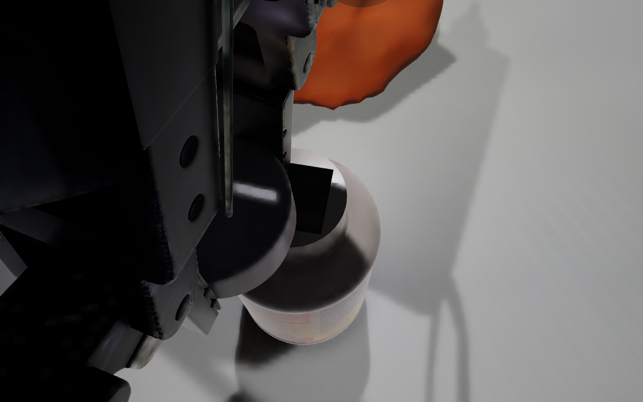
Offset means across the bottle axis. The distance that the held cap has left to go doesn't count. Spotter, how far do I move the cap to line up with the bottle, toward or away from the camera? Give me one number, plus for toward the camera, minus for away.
-7.8 mm

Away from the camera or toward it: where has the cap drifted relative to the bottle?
Toward it

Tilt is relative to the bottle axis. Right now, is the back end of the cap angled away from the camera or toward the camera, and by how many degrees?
Away from the camera, 4 degrees

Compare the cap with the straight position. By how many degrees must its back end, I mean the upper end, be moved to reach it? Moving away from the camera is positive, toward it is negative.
-4°

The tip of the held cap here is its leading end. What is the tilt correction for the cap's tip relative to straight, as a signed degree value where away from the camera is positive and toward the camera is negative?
+4°

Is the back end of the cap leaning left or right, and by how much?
Left, 2°

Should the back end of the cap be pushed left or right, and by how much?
Right, 2°

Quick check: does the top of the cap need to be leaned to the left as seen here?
No.

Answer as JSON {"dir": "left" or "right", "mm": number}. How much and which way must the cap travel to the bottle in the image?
{"dir": "right", "mm": 20.5}

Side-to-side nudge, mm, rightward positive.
20.5 mm
